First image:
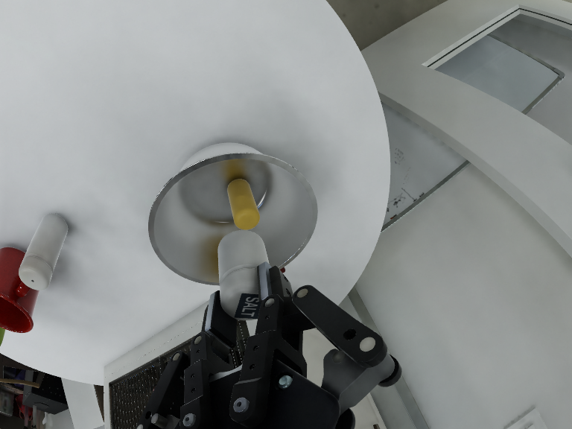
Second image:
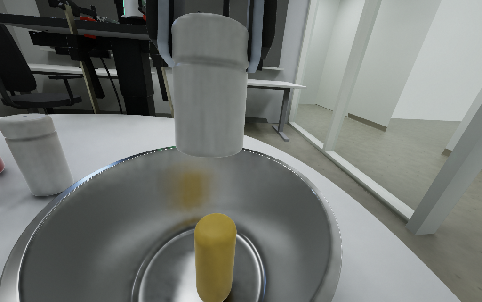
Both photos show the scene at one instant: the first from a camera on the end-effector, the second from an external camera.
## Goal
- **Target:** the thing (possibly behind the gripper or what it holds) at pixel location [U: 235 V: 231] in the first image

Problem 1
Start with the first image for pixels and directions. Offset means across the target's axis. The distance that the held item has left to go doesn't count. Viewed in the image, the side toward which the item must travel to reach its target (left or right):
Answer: Left

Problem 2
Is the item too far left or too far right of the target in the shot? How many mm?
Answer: Right, 1.4 mm

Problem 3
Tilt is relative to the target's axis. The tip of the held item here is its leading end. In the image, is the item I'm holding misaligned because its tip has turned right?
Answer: Yes

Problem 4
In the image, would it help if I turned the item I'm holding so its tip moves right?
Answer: No

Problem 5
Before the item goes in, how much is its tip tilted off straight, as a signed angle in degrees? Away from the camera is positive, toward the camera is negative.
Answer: +7°

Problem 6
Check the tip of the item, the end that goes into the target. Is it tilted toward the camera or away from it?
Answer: Away from it

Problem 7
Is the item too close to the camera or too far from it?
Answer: Too close

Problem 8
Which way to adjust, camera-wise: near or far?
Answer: Far.
